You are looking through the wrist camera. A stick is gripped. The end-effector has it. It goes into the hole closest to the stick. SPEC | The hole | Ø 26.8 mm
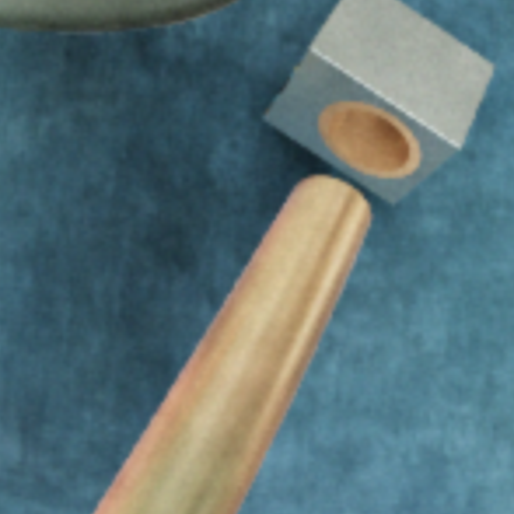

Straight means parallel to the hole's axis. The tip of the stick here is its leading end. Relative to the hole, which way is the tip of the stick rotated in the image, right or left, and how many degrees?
Left, 2 degrees

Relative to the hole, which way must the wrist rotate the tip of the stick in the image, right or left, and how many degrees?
Right, 2 degrees

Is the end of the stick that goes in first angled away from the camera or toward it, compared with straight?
away

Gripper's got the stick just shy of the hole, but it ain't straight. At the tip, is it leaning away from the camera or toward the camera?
Away

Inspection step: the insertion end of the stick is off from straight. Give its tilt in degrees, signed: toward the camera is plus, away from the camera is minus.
-12°

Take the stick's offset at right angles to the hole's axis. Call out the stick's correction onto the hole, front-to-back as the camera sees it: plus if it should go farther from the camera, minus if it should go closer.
+4.6 mm

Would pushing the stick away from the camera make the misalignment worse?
No
